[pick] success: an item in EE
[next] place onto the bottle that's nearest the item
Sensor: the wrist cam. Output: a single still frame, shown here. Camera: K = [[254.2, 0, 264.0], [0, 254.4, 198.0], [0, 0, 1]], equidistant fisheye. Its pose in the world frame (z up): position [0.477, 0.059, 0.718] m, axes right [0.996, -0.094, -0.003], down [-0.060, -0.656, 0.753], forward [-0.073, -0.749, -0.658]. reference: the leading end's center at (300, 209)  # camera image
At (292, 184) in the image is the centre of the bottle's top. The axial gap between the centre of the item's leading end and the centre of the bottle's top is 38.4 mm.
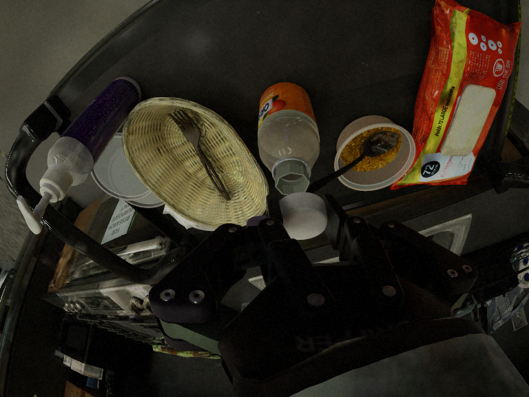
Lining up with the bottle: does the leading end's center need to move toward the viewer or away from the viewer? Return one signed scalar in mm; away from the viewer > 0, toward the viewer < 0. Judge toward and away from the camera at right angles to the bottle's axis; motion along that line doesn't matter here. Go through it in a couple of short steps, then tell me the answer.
Leading end at (300, 209), bottle at (292, 184)
Gap along the axis ≈ 38.4 mm
Pushed straight on, it lands at (295, 170)
Its miss has a component of 14.1 px toward the viewer
Scale that way ≈ 0.9 px/mm
Offset = 14.1 / 0.9 = 15.7 mm
Answer: +15.7
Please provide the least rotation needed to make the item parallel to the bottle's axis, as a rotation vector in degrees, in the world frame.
[1, 1, 0]
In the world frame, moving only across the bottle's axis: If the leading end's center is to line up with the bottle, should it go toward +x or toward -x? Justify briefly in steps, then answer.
Move to the right ≈ -3.8 mm, along [1.00, 0.07, 0.00]
Move away from the viewer ≈ 15.7 mm, along [0.07, -1.00, 0.00]
x: -3.8 × 1.0 + 15.7 × 0.07 = -2.7 mm
Answer: -x
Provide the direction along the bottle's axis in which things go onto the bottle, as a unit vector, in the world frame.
[0.00, 0.00, -1.00]
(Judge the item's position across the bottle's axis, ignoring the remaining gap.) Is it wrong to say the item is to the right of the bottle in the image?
No
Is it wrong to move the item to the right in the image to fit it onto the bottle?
Yes
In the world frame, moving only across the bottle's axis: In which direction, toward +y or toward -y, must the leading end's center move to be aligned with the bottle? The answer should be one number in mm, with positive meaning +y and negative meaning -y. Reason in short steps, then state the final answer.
Move to the right ≈ -3.8 mm, along [1.00, 0.07, 0.00]
Move away from the viewer ≈ 15.7 mm, along [0.07, -1.00, 0.00]
y: -3.8 × 0.07 + 15.7 × -1.0 = -16.0 mm
Answer: -16.0
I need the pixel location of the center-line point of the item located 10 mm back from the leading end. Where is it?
(301, 221)
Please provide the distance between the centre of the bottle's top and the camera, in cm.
20.8 cm
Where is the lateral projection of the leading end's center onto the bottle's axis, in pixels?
(296, 223)
